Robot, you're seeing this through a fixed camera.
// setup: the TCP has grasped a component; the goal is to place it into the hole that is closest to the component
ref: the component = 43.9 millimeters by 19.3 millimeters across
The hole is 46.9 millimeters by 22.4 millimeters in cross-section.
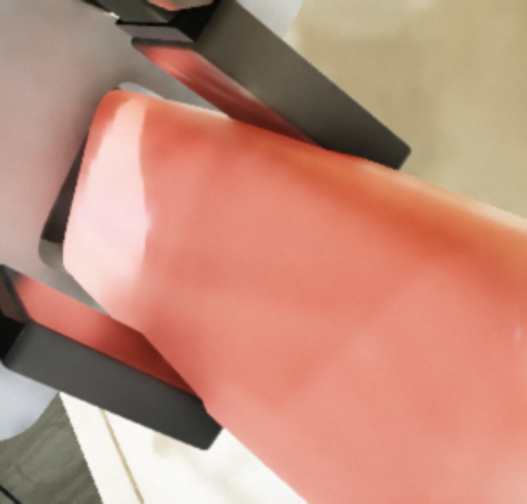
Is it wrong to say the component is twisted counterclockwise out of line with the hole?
No
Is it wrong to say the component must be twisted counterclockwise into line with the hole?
Yes
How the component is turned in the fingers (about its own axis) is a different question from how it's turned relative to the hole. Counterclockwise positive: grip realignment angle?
-18.9°
